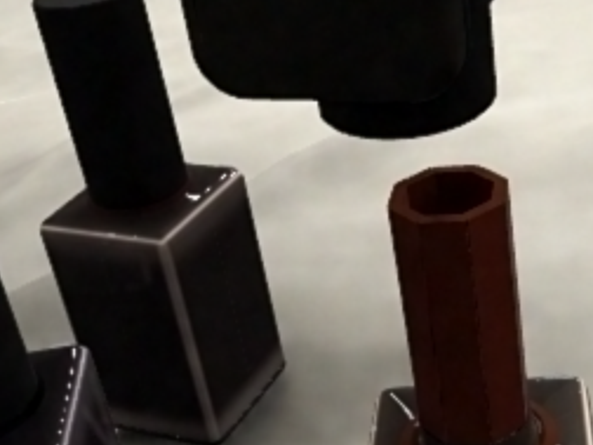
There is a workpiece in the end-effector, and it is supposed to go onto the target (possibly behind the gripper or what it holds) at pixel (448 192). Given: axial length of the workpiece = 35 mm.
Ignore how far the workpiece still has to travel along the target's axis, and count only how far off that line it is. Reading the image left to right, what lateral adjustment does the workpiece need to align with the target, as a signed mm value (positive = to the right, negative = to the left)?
+3 mm
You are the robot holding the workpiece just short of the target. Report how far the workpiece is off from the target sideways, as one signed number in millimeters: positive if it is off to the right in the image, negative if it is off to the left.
-3 mm
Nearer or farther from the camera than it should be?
nearer
